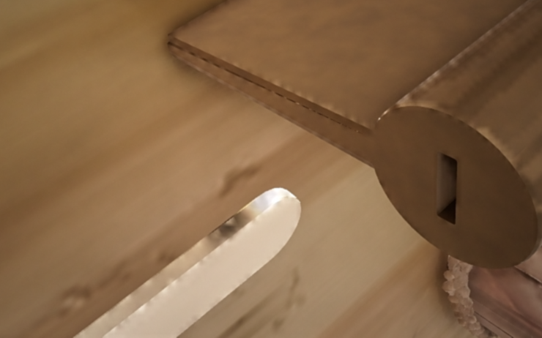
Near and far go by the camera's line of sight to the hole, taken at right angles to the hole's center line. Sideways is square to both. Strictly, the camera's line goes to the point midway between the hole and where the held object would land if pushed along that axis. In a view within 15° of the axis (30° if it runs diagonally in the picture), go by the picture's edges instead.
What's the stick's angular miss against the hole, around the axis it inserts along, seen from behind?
10.4 degrees clockwise
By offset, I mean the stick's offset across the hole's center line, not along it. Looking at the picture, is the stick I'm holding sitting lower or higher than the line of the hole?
higher
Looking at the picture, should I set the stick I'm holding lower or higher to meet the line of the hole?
lower
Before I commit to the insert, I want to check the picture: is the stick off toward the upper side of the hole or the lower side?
It's off toward the upper side in the picture.
